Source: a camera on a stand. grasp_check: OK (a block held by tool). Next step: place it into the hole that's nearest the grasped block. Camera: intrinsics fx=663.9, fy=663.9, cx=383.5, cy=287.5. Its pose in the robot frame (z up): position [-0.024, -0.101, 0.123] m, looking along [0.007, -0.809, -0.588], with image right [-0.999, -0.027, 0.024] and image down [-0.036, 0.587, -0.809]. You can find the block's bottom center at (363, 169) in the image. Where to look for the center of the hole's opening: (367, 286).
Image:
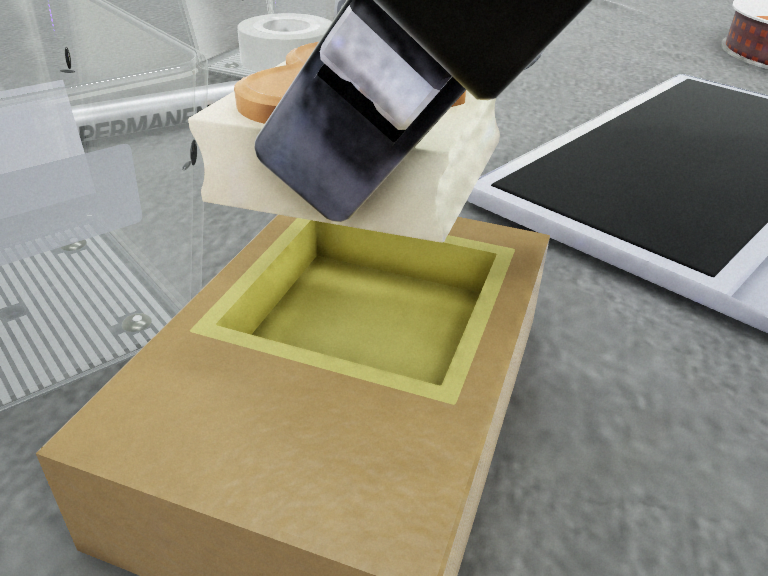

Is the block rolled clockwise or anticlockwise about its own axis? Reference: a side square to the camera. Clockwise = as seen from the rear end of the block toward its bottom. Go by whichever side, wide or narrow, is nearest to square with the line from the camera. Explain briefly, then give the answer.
Across its bottom, its midline runs from (261, 154) to (475, 185)
Square to the camera, that would run from (248, 171) to (477, 167)
So it's rolled about 21° clockwise
=> clockwise

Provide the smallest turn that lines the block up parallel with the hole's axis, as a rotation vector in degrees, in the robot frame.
[-2, -2, 0]

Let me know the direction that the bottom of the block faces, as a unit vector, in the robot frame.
[-0.03, 0.03, -1.00]

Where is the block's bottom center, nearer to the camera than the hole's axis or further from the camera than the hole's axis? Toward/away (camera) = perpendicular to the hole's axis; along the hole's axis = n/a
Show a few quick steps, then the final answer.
Bottom at (363, 169), hole at (367, 286)
Gap along the axis ≈ 27.3 mm
Pushed straight in, it lands at (362, 270)
Its miss has a component of 15.6 px further from the camera
Scale that way ≈ 2.38 px/mm
Offset = 15.6 / 2.38 = 6.6 mm
=> further

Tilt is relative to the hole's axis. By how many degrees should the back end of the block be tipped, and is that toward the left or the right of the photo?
2°, toward the right.

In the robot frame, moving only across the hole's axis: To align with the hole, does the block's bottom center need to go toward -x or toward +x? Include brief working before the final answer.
Move to the right ≈ 1.2 mm, along [-1.00, -0.04, 0.00]
Move further from the camera ≈ -6.6 mm, along [0.04, -1.00, 0.00]
x: 1.2 × -1.0 + -6.6 × 0.04 = -1.5 mm
=> -x

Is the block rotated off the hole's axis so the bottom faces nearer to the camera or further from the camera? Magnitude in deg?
nearer, 2°

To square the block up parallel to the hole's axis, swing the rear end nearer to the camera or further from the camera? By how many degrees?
nearer, 2°
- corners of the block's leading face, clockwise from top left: (201, 202), (308, 118), (499, 142), (443, 244)
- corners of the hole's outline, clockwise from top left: (315, 215), (497, 253), (441, 386), (214, 324)
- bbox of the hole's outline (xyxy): [214, 215, 497, 386]
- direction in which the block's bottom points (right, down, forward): [0.00, 0.83, 0.56]
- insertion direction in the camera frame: [-0.02, 0.81, 0.59]
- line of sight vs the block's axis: 66°
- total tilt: 2°
